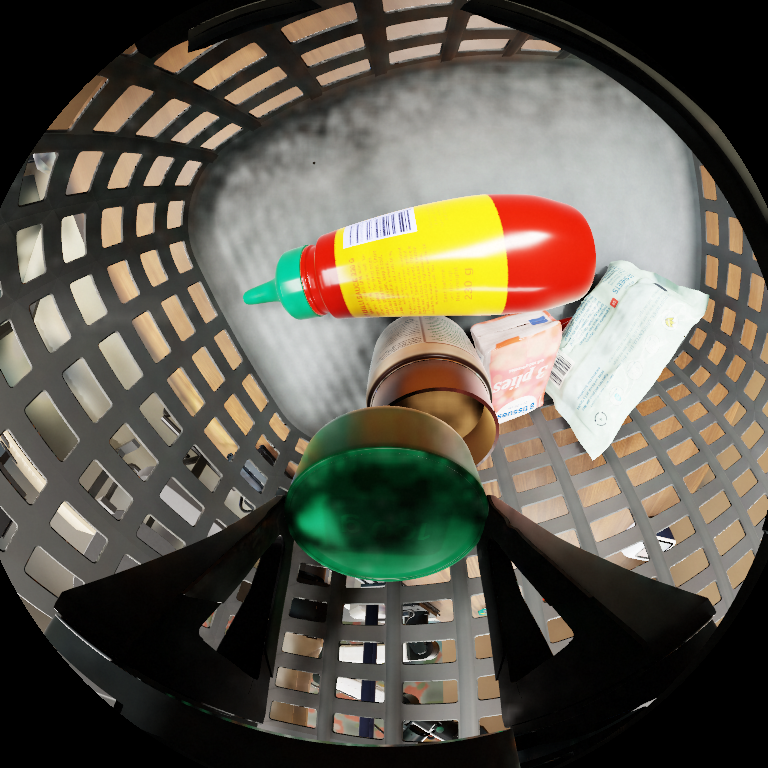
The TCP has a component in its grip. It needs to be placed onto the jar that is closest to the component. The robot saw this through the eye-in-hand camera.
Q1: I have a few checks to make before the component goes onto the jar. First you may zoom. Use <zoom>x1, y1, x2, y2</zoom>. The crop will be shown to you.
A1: <zoom>180, 280, 580, 680</zoom>
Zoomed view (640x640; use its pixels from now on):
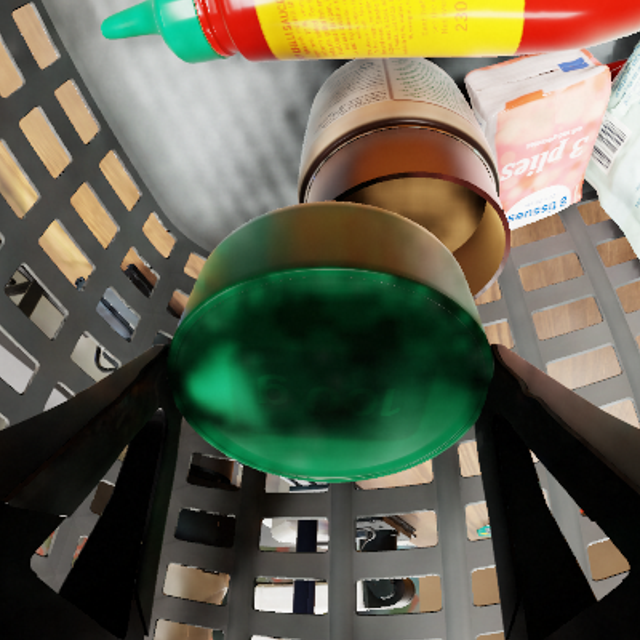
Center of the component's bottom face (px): (331, 327)
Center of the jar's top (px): (408, 259)
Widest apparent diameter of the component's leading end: 277 px
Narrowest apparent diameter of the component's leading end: 212 px
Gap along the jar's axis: 23.8 mm
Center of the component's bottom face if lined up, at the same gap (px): (416, 327)
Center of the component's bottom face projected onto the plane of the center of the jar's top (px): (334, 258)
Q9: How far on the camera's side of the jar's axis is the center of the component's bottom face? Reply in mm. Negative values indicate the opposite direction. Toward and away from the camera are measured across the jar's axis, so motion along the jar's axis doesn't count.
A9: 2.0
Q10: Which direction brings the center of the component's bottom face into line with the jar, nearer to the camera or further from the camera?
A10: Further
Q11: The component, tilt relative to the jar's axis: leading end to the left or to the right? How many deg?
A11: 2.1 degrees left
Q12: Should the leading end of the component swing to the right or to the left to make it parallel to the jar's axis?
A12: Right
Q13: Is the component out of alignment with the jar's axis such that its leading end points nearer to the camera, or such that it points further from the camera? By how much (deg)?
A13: 12.3 degrees further
